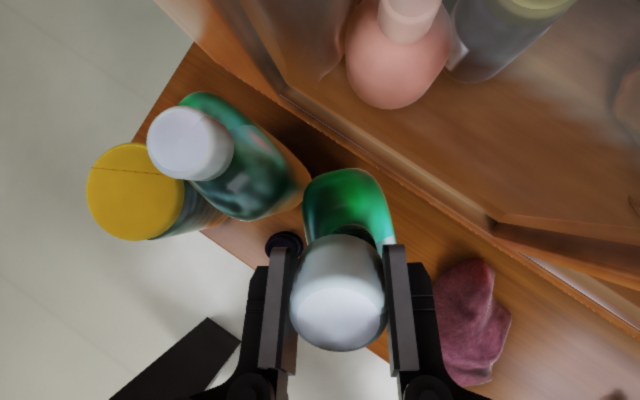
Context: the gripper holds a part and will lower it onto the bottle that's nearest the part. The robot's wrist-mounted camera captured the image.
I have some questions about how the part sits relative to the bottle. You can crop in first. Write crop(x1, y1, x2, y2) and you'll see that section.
crop(280, 200, 410, 330)
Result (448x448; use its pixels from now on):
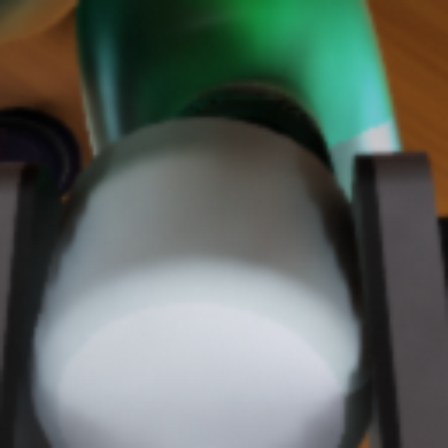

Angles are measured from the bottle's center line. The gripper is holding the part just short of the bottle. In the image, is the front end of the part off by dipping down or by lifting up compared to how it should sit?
up

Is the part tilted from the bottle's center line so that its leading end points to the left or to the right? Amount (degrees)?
0 degrees

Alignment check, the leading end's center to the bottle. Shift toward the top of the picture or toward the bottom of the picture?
Up
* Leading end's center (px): (207,243)
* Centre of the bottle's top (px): (243,194)
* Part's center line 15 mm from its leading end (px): (202,344)
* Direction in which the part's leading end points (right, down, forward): [0.08, -0.45, 0.89]

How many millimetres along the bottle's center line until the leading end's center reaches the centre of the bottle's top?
Can't tell exactly when looking along the axis: about 7 to 23 mm. A side view would settle it.
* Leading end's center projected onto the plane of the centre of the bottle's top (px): (211,213)
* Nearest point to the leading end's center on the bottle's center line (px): (243,221)
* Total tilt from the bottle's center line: 26 degrees
